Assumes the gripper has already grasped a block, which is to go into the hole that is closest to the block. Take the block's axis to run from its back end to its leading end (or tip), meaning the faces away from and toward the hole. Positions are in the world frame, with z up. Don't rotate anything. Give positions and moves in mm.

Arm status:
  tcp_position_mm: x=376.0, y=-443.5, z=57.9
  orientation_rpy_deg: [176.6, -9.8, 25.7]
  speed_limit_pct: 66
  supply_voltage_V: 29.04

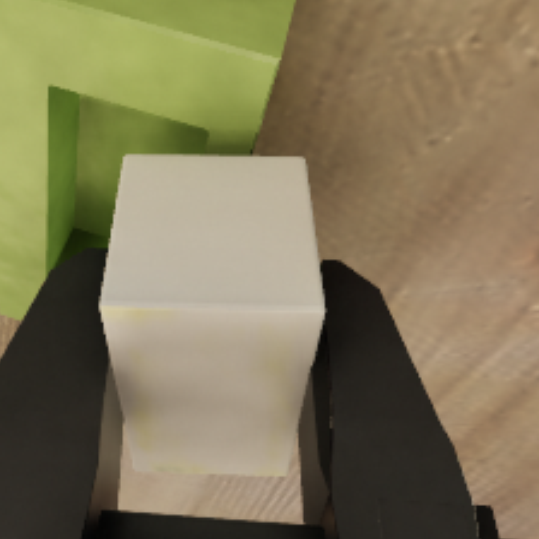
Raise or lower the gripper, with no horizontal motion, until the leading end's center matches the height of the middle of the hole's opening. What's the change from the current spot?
x=0.0, y=0.0, z=-6.1
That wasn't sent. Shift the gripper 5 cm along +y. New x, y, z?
x=376.0, y=-393.5, z=57.9
